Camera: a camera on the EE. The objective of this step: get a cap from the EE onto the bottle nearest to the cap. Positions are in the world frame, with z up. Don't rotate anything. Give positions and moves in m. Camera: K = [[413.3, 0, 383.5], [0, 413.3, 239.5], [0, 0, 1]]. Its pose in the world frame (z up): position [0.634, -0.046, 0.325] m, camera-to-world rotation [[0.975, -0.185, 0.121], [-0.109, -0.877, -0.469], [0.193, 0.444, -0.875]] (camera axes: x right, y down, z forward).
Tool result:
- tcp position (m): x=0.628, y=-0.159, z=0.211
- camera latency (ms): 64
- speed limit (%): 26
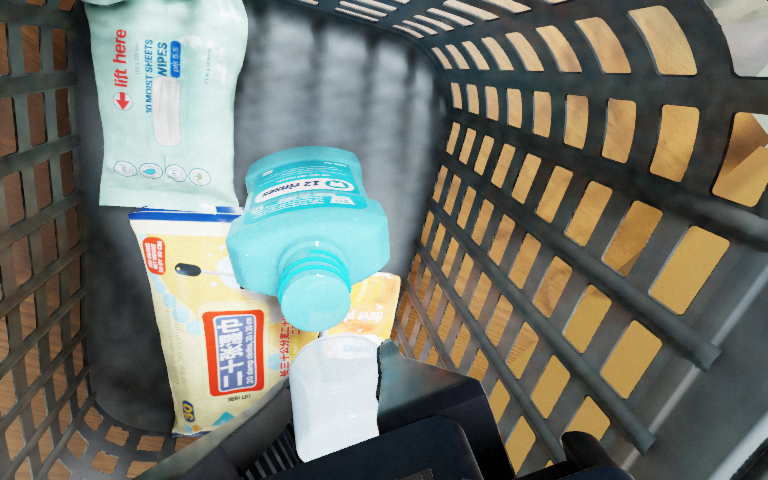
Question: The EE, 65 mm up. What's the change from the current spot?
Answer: x=0.000, y=0.000, z=0.065
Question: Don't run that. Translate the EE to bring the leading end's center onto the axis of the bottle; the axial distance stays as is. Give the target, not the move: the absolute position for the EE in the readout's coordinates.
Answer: x=0.624, y=-0.144, z=0.211
